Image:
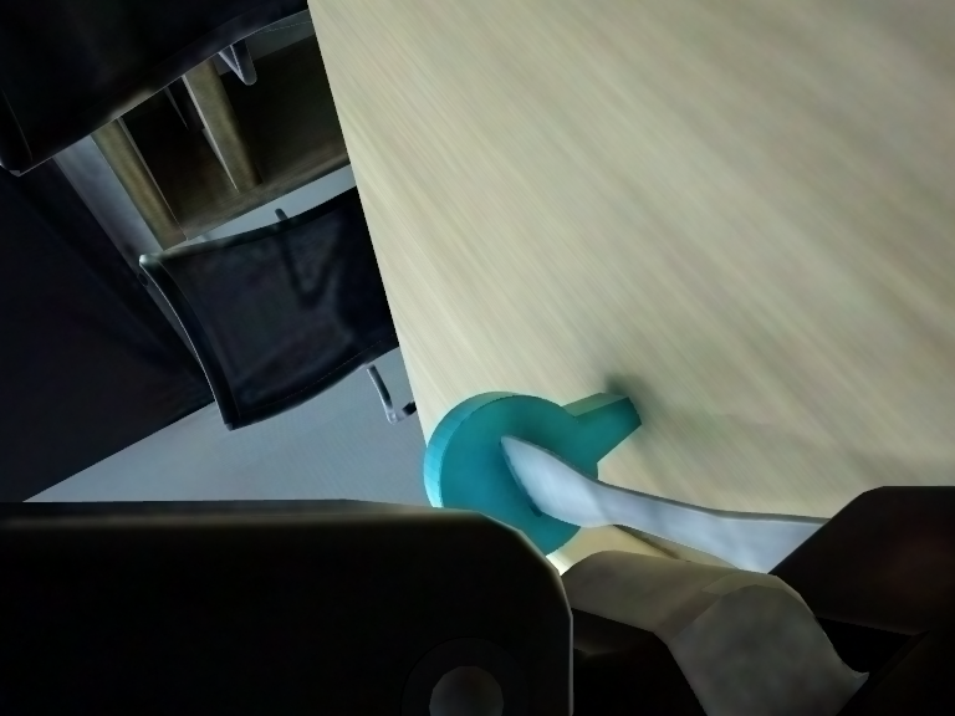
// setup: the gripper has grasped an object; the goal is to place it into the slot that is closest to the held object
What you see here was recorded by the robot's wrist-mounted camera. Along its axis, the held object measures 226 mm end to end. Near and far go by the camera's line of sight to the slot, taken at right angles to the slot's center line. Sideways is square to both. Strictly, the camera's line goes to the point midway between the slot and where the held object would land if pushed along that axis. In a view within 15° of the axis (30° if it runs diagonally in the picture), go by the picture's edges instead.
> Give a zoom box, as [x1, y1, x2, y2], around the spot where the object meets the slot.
[460, 380, 660, 580]
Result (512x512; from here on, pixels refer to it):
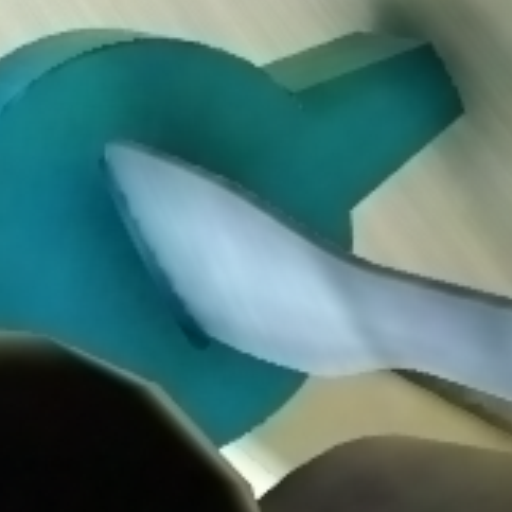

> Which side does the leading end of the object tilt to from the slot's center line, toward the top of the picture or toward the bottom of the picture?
down

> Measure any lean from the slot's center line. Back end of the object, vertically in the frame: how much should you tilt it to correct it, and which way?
3°, down

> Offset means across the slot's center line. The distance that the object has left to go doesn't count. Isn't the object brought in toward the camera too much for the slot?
Yes

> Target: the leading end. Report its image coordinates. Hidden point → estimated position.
(143, 229)

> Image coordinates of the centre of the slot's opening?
(155, 252)

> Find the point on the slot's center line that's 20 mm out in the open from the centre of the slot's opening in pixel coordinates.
(217, 285)

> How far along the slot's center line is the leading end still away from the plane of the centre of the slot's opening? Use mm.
2.9 mm

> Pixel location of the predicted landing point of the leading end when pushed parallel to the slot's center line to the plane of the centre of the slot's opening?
(135, 225)
